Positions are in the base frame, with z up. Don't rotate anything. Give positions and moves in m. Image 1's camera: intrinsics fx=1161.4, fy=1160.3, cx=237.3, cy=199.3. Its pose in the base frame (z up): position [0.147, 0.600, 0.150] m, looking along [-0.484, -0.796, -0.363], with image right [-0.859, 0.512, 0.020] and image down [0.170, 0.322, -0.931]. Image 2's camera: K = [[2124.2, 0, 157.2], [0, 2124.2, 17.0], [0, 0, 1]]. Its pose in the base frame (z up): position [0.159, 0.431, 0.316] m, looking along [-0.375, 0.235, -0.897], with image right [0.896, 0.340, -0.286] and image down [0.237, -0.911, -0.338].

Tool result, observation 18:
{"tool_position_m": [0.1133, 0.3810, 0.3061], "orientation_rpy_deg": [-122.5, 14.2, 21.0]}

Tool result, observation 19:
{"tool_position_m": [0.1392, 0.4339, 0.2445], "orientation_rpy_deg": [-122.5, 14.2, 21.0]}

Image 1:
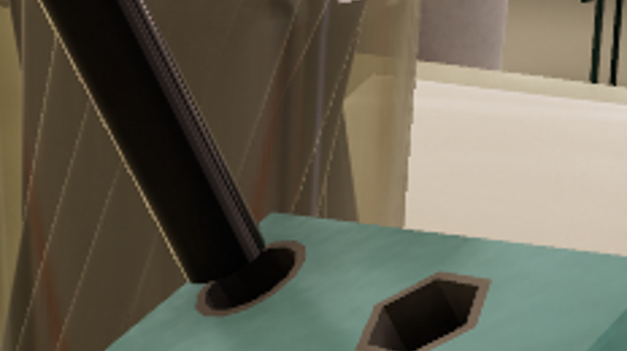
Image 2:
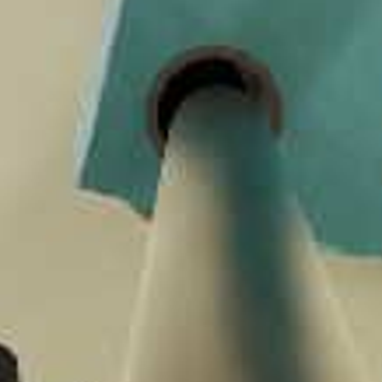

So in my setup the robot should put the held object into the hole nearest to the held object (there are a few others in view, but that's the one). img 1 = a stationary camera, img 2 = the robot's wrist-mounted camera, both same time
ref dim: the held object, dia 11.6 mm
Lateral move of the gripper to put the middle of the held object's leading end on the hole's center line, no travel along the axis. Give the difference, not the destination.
[-0.0008, 0.0018, 0.0009]
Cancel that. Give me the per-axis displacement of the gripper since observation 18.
[0.0259, 0.0529, -0.0616]
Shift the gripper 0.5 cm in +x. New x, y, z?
[0.1442, 0.4339, 0.2445]
